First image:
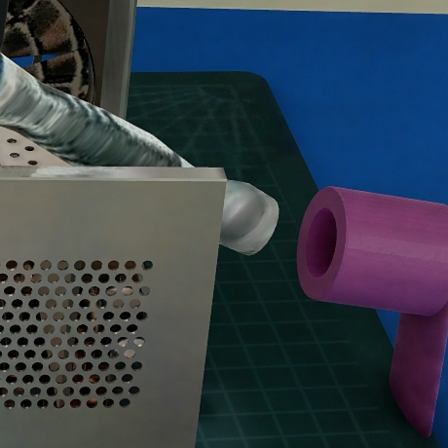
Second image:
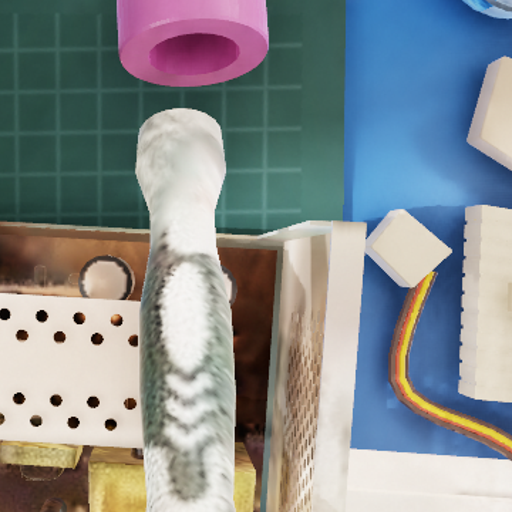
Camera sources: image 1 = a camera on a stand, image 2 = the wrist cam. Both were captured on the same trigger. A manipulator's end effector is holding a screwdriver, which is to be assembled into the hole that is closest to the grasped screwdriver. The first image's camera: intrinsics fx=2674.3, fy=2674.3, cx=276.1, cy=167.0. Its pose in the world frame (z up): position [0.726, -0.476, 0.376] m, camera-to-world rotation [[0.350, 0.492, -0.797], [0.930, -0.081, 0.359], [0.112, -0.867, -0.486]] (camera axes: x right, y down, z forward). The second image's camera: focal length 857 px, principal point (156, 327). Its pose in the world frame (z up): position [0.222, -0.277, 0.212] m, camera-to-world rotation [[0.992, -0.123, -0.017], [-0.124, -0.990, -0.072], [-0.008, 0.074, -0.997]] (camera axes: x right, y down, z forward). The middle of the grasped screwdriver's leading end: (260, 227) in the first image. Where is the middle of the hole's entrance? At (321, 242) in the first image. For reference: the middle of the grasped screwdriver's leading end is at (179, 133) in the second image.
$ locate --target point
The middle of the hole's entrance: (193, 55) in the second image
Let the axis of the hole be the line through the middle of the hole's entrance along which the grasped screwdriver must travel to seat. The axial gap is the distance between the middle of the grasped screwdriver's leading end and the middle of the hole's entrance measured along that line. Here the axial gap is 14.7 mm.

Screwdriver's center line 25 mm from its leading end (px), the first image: (177, 184)
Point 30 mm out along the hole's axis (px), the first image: (205, 225)
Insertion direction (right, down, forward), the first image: [0.91, 0.14, 0.40]
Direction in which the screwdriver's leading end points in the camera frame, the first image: [0.78, 0.41, 0.48]
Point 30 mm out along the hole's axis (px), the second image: (203, 214)
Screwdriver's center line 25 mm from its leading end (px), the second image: (182, 252)
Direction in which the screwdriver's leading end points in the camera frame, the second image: [-0.01, -0.90, 0.44]
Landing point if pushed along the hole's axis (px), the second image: (175, 56)
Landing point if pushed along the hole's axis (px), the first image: (316, 236)

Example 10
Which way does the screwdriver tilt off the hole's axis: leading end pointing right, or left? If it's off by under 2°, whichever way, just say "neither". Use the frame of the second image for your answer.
neither

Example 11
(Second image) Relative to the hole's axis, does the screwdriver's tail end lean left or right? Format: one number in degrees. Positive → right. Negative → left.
-1

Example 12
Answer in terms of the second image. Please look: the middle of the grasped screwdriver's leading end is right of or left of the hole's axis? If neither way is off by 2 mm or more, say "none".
Left

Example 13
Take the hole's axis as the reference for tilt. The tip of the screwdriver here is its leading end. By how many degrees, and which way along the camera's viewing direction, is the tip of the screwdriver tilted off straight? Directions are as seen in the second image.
18° away from the camera

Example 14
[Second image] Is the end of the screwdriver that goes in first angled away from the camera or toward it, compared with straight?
away
